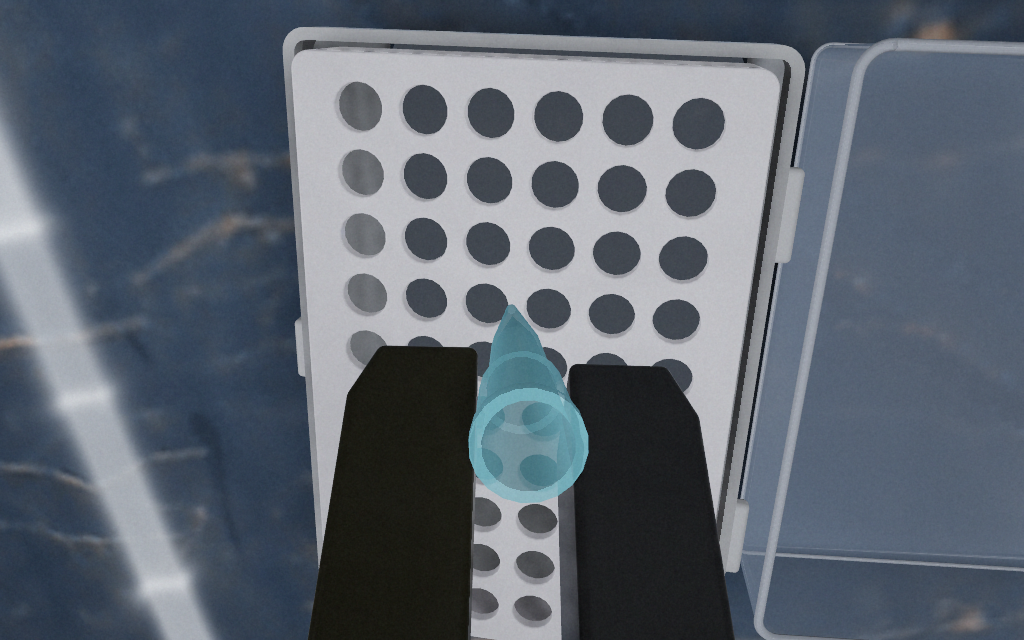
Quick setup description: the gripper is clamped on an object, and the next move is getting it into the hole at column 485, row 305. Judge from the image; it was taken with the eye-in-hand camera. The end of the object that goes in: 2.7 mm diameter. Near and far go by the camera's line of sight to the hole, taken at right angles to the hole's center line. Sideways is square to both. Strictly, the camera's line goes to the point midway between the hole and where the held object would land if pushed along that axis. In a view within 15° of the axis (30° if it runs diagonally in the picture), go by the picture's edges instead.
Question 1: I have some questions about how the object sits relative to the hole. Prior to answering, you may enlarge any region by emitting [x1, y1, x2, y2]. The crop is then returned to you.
[440, 250, 620, 430]
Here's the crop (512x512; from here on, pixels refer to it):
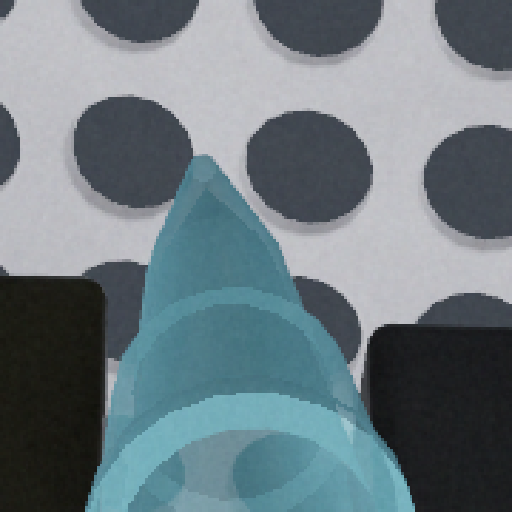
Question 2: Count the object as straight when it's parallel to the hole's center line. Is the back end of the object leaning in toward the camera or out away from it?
toward
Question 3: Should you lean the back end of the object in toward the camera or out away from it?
away
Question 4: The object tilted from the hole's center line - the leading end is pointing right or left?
left
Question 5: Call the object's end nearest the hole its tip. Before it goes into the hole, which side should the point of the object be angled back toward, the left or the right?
It should be angled back toward the right.
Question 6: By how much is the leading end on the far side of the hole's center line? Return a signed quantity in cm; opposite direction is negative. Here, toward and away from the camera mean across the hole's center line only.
-0.28
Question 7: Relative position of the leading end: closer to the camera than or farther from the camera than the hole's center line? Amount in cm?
0.28 cm closer
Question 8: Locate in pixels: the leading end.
(203, 167)
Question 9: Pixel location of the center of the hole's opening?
(129, 158)
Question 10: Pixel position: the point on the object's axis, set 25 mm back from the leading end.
(213, 248)
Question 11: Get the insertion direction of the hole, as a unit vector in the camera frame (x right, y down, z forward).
[0.16, -0.35, 0.92]
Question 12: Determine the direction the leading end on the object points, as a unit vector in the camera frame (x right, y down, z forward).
[-0.02, -0.16, 0.99]
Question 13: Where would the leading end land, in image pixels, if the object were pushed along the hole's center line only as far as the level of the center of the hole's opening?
(210, 151)
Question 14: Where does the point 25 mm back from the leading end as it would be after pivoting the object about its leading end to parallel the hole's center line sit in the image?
(117, 346)
